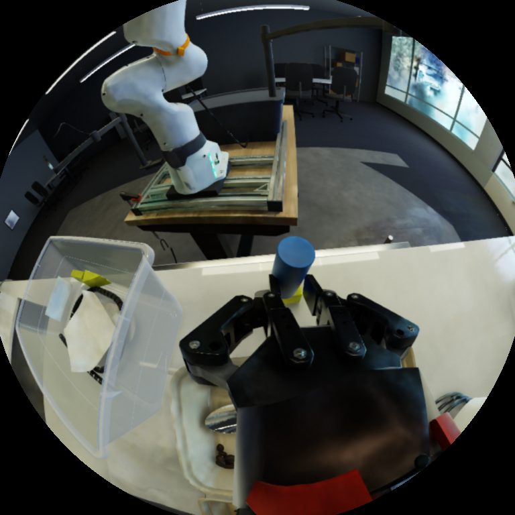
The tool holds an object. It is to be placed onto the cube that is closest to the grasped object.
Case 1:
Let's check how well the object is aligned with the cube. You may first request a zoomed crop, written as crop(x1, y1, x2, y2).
crop(240, 220, 340, 320)
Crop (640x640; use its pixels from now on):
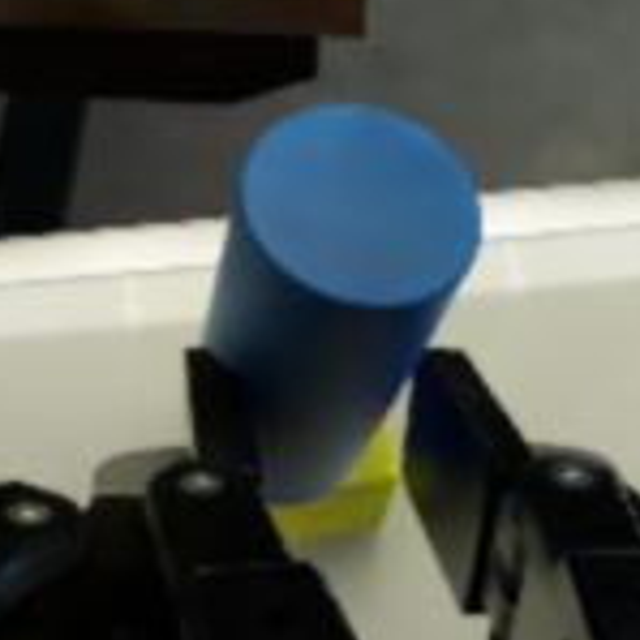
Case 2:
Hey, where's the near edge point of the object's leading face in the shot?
[272, 507]
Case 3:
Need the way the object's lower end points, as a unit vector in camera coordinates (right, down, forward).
[-0.06, 0.55, 0.83]
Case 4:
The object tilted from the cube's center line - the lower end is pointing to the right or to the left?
Left
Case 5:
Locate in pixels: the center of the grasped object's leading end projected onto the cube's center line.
[304, 399]
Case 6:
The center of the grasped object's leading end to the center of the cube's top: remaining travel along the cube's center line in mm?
5.9 mm
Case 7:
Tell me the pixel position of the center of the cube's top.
[302, 413]
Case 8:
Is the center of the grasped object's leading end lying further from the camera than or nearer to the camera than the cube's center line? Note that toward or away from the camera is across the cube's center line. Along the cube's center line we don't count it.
Nearer
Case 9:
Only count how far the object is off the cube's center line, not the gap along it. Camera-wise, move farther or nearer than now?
Farther
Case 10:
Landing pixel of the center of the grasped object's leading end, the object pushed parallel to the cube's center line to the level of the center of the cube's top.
[276, 433]
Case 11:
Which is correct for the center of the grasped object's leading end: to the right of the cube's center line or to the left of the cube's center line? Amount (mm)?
4.2 mm left
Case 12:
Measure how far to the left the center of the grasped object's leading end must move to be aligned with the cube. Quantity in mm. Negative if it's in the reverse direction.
-4.2
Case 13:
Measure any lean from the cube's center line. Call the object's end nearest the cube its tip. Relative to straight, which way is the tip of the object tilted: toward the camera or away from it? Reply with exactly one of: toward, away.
toward
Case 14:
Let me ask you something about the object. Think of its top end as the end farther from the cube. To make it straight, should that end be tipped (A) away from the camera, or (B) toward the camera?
B
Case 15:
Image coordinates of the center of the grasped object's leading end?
[277, 420]
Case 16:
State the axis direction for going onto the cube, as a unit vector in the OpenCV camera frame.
[0.11, 0.51, 0.85]
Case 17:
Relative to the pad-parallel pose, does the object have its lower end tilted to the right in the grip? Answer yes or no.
No
